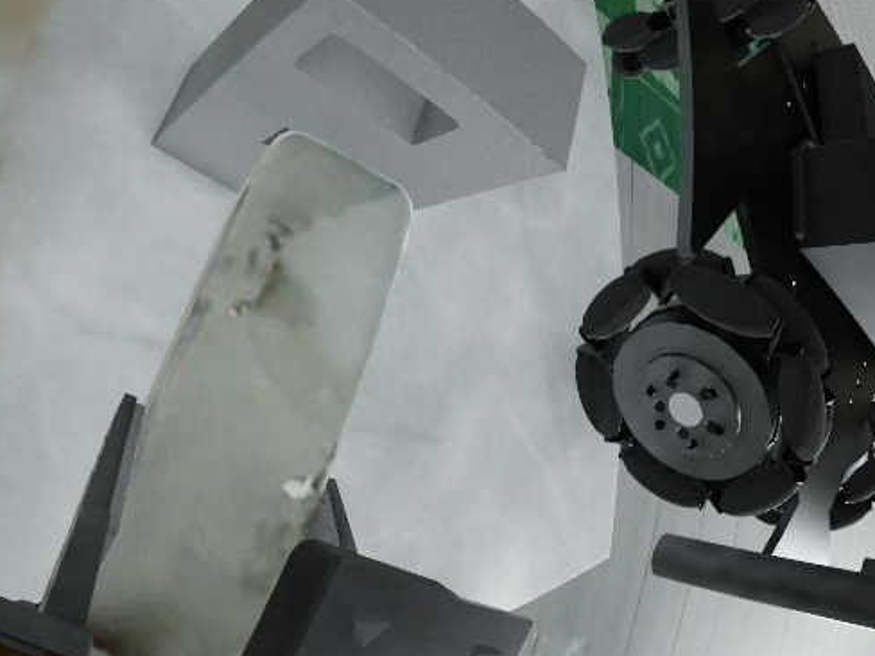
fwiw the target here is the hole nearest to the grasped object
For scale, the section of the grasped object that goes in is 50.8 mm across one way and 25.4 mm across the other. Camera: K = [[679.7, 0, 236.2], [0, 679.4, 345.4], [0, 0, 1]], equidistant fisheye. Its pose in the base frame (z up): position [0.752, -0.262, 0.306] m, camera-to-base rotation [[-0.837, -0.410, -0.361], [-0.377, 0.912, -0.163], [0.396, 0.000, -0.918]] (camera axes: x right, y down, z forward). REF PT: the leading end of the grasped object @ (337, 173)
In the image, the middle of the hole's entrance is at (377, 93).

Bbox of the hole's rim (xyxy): [290, 31, 463, 146]
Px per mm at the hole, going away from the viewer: 1.7
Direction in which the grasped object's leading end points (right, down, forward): [0.36, -0.89, 0.28]
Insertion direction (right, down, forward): [0.38, -0.91, 0.16]
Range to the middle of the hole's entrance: 22.0 cm
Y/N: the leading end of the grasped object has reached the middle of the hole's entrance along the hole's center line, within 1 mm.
No
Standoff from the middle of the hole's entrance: 26 mm
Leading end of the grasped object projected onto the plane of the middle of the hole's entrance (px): (362, 109)
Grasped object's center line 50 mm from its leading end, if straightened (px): (280, 316)
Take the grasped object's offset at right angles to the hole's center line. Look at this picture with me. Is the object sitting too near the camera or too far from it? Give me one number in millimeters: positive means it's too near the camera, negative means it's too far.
-12 mm
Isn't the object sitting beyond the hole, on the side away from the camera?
Yes
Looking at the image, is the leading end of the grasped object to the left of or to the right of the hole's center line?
Left
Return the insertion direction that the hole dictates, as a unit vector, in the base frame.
[0.00, -1.00, 0.00]
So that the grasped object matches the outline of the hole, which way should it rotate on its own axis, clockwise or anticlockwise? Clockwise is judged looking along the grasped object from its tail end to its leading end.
Clockwise
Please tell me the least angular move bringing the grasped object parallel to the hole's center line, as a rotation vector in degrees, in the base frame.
[-7, 0, 2]
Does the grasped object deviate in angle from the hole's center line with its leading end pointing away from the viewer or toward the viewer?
Away
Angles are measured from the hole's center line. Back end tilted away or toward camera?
toward
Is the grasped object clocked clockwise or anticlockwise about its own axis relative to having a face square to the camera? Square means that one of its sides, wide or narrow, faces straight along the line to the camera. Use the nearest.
Clockwise
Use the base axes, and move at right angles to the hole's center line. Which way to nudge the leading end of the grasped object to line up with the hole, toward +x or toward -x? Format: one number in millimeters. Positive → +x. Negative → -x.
3
